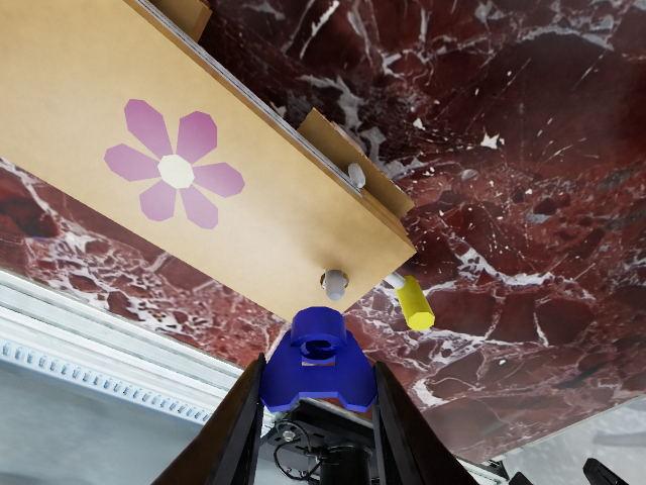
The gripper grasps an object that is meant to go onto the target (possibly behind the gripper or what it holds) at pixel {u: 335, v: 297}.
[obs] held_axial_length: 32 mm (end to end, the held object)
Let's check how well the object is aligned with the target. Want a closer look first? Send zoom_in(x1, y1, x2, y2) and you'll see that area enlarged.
zoom_in(220, 240, 380, 400)
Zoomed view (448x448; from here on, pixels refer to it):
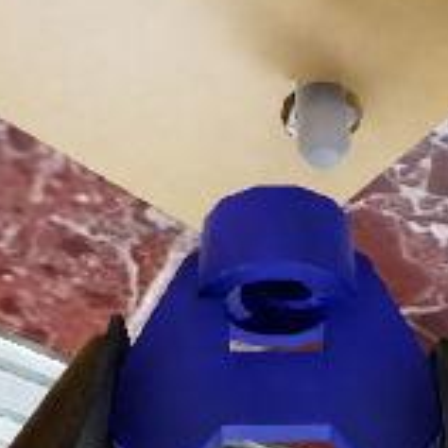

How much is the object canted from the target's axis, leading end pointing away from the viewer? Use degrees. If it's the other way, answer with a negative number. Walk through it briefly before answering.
Leading end at (277, 228)
20 mm back along its center line: (276, 367)
If it were straight, that would be at (275, 354)
The difference has a component of 15.2 px away from the viewer
At about 5.09 px/mm, that's 15.2 / 5.09 = 3.0 mm
Its rear end leans asin(3.0 / 20) = 9° that way, so its leading end points toward the viewer
Answer: -9

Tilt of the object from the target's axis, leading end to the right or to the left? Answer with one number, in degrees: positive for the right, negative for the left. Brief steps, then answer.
Leading end at (277, 228)
20 mm back along its center line: (276, 367)
If it were straight, that would be at (275, 354)
The difference has a component of 0.1 px to the right
At about 8.17 px/mm, that's 0.1 / 8.17 = 0.0 mm
Its rear end leans asin(0.0 / 20) = 0° that way
Answer: 0

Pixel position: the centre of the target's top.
(324, 158)

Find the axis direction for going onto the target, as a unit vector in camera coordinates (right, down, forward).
[0.00, -0.50, 0.86]

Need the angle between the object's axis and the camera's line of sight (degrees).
56°

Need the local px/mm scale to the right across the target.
6.1

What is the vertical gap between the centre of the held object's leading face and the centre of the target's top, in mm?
15.3 mm

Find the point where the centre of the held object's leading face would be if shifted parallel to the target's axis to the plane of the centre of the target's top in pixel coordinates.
(278, 156)
